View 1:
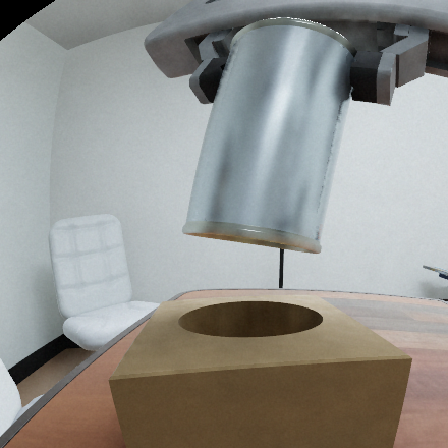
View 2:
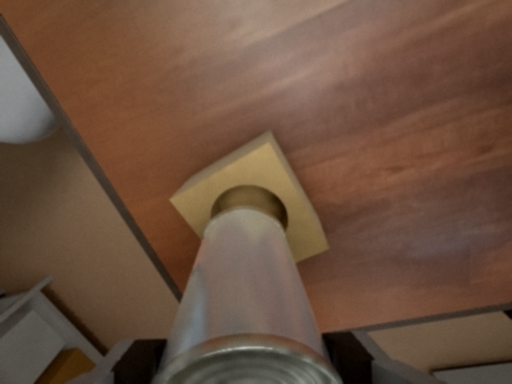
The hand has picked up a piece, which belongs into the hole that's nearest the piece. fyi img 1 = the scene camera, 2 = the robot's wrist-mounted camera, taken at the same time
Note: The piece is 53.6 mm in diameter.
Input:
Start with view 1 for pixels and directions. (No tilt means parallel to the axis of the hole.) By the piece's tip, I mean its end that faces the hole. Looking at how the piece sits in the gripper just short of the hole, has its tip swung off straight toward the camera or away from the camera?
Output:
Its tip has swung 3° toward the camera.
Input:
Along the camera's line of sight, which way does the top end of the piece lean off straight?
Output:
Away from the camera
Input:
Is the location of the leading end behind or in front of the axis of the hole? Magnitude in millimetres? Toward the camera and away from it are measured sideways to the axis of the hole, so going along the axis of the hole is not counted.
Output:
0.0 mm
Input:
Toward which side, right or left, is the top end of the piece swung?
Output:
right
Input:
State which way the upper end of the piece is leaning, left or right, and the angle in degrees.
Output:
Right, 9 degrees
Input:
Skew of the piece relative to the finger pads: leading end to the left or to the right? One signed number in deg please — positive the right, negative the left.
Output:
0
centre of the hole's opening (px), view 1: [250, 315]
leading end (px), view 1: [251, 242]
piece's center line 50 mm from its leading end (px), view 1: [276, 125]
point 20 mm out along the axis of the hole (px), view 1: [250, 266]
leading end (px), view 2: [244, 245]
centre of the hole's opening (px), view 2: [249, 220]
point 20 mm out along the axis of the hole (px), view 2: [246, 236]
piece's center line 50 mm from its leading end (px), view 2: [245, 307]
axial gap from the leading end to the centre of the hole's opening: 29.6 mm
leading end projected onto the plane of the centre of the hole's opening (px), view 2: [249, 220]
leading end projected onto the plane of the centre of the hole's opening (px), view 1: [250, 315]
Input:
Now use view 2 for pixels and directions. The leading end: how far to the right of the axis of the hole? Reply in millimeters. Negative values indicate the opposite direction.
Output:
+0.1
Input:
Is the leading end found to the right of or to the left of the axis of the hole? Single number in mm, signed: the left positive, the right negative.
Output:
-0.1
